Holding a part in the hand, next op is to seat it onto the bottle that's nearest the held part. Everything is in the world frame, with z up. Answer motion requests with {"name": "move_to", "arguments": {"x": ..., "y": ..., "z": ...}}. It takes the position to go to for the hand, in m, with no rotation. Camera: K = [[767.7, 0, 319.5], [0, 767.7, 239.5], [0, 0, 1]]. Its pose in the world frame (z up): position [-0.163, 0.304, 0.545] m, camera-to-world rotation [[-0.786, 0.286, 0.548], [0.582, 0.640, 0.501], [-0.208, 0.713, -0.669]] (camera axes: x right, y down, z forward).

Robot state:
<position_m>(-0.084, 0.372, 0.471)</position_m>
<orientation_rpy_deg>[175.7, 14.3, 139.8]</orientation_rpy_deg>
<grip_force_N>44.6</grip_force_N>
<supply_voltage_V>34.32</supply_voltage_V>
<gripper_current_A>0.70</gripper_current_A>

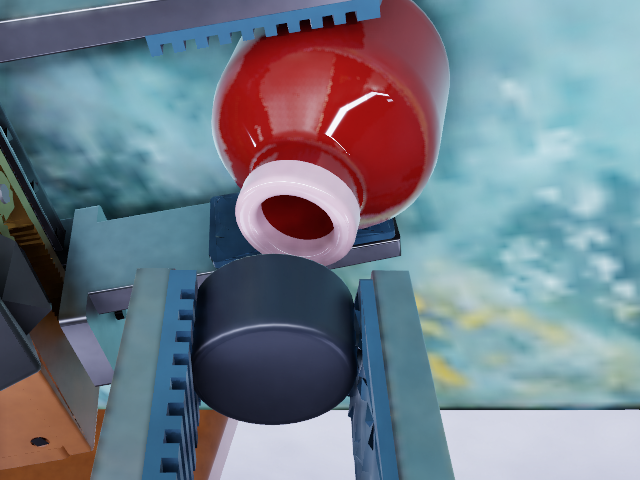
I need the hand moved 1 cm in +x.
{"name": "move_to", "arguments": {"x": -0.074, "y": 0.372, "z": 0.471}}
